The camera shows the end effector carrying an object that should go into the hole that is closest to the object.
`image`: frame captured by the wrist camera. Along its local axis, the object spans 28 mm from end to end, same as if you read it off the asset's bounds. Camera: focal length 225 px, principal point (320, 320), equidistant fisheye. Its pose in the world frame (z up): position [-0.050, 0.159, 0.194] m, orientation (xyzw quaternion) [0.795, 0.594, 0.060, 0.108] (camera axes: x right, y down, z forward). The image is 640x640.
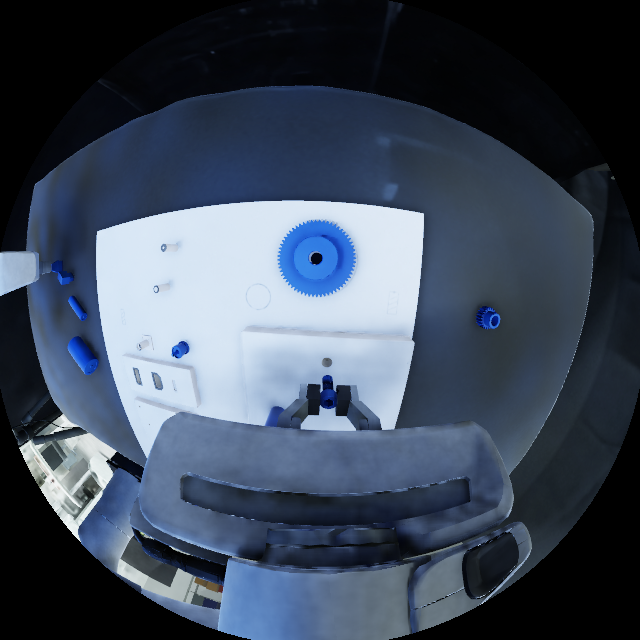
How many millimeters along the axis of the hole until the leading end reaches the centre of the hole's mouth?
15 mm

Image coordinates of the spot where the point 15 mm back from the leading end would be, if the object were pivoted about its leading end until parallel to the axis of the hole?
(327, 388)

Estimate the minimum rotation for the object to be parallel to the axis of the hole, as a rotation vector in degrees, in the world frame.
[-2, -9, 0]

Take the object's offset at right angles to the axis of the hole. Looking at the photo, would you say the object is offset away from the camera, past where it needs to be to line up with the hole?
Yes

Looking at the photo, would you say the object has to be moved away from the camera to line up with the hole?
No

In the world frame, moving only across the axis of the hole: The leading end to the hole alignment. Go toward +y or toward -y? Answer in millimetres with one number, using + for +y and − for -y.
2

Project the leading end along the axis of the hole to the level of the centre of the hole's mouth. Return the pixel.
(327, 370)

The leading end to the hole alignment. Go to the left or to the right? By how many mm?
0 mm

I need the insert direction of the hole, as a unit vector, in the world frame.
[0.00, 0.00, -1.00]

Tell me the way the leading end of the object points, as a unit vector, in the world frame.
[-0.16, 0.03, -0.99]

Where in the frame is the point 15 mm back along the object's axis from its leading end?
(327, 390)

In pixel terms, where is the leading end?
(327, 378)

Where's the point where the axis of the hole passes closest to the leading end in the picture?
(326, 370)

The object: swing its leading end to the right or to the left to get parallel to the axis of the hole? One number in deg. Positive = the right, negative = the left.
1

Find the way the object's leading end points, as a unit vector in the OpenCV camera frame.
[0.01, -0.40, 0.92]

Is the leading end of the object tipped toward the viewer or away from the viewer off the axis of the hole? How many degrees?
Toward, 10°

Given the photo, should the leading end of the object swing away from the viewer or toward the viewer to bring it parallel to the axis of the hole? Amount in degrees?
Away, 10°

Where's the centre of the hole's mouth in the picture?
(326, 362)

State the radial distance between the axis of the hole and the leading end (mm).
7 mm
